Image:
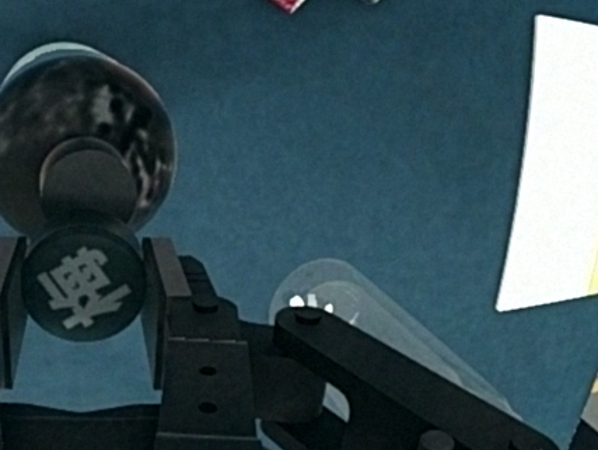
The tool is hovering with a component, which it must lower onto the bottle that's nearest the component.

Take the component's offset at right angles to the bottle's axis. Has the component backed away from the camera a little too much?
Yes
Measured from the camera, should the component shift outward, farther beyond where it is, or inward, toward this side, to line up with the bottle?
Inward
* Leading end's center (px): [84, 264]
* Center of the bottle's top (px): [88, 197]
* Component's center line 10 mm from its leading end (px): [83, 280]
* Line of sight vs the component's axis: 23°
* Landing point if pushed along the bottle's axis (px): [83, 259]
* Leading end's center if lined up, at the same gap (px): [89, 201]
